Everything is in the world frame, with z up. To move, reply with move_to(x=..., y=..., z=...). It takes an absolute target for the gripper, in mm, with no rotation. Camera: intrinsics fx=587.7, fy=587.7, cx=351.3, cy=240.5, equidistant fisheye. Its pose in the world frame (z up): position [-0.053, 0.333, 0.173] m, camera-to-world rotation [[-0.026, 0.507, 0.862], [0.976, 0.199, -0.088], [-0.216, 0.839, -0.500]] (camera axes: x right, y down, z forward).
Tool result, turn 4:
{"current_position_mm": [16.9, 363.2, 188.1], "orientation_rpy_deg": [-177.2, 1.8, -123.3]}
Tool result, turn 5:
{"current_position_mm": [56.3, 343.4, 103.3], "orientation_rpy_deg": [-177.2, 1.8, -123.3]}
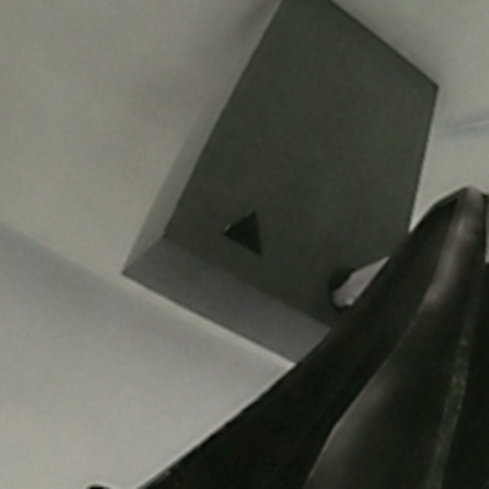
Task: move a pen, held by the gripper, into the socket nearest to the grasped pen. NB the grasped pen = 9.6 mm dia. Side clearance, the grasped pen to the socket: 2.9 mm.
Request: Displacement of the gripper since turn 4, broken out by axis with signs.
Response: [39.4, -19.8, -84.8]
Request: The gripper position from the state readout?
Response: [56.3, 343.4, 103.3]
